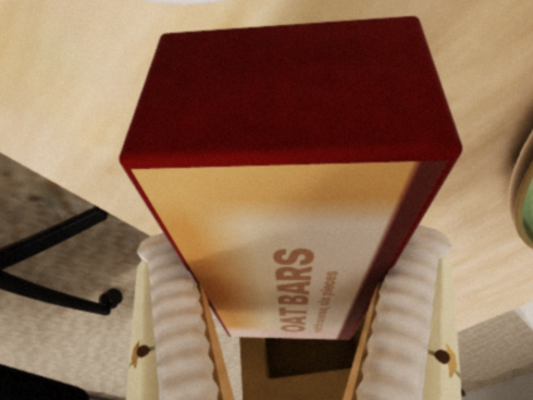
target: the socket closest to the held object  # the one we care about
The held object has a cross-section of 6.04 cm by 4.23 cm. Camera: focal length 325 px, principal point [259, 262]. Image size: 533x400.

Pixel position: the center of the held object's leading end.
[288, 298]
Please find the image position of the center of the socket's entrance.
[315, 335]
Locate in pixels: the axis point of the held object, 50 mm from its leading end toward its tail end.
[287, 250]
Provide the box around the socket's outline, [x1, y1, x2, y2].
[259, 298, 380, 379]
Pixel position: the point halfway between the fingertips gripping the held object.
[287, 245]
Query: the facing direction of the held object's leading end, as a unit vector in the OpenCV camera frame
[0.09, 0.47, 0.88]
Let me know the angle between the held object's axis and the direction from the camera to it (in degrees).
22°
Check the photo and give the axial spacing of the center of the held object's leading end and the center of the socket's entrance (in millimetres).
31.9 mm
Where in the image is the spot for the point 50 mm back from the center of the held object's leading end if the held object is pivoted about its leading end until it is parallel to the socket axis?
[283, 227]
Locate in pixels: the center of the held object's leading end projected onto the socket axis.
[316, 304]
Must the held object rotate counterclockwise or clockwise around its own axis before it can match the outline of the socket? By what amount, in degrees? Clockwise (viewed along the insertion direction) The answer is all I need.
counterclockwise, 9°
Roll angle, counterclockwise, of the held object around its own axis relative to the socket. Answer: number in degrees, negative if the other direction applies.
-9
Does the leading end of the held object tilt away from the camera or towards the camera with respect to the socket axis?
away
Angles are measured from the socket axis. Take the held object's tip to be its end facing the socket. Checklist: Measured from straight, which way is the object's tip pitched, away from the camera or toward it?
The tip is pitched 13° away from the camera.
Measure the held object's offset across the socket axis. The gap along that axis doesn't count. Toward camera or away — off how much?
3.7 mm away from the camera.
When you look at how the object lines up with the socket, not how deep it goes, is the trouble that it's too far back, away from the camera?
Yes
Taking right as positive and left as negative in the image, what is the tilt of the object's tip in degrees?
-2°
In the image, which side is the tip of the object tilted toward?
Left
